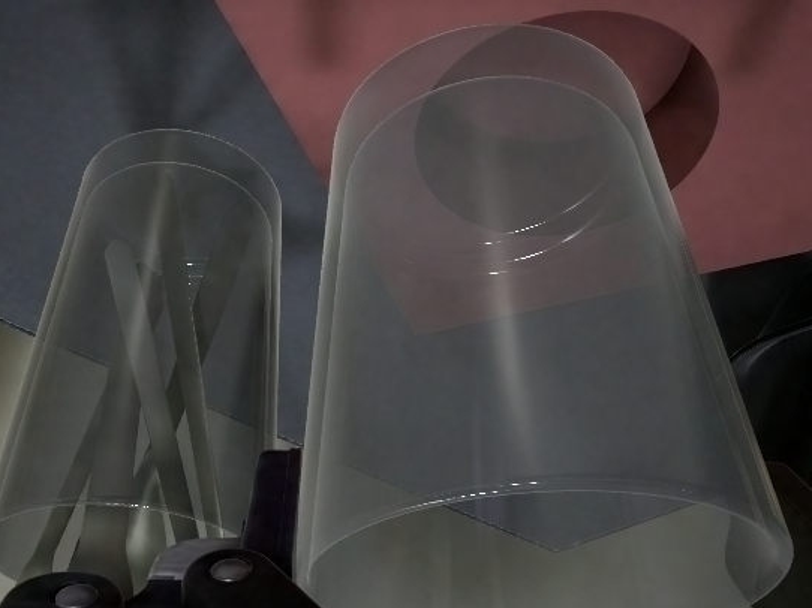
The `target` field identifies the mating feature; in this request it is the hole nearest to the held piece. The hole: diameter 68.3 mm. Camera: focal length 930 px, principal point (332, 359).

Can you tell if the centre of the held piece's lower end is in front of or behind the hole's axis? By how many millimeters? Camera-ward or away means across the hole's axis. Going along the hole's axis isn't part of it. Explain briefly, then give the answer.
Leading end at (483, 144), hole at (562, 138)
Gap along the axis ≈ 13.9 mm
Pushed straight in, it lands at (479, 100)
Its miss has a component of 51.6 px toward the viewer
Scale that way ≈ 3.31 px/mm
Offset = 51.6 / 3.31 = 15.6 mm
Answer: 15.6 mm in front
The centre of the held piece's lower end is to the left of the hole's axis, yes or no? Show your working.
Leading end at (483, 144), hole at (562, 138)
Gap along the axis ≈ 13.9 mm
Pushed straight in, it lands at (479, 100)
Its miss has a component of 77.6 px to the left
Scale that way ≈ 4.53 px/mm
Offset = 77.6 / 4.53 = 17.1 mm
Answer: Yes
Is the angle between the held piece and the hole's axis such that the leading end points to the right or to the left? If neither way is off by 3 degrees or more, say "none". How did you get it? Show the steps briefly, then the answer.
Leading end at (483, 144)
50 mm back along its center line: (504, 337)
If it were straight, that would be at (500, 335)
The difference has a component of 3.7 px to the right
At about 5.5 px/mm, that's 3.7 / 5.5 = 0.7 mm
Its tail end leans asin(0.7 / 50) = 1° that way, so its leading end points to the left
Answer: none
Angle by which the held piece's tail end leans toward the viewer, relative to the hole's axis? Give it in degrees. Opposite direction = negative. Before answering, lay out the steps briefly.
Leading end at (483, 144)
50 mm back along its center line: (504, 337)
If it were straight, that would be at (500, 335)
The difference has a component of 2.1 px away from the viewer
At about 3.09 px/mm, that's 2.1 / 3.09 = 0.7 mm
Its tail end leans asin(0.7 / 50) = 1° that way, so its leading end points toward the viewer
Answer: -1
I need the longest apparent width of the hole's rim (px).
310
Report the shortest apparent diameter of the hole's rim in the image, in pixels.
217
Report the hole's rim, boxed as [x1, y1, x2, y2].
[415, 11, 718, 235]
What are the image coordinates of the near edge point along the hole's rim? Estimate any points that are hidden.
(552, 14)
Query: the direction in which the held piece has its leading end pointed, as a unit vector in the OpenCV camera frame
[0.01, -0.84, 0.54]
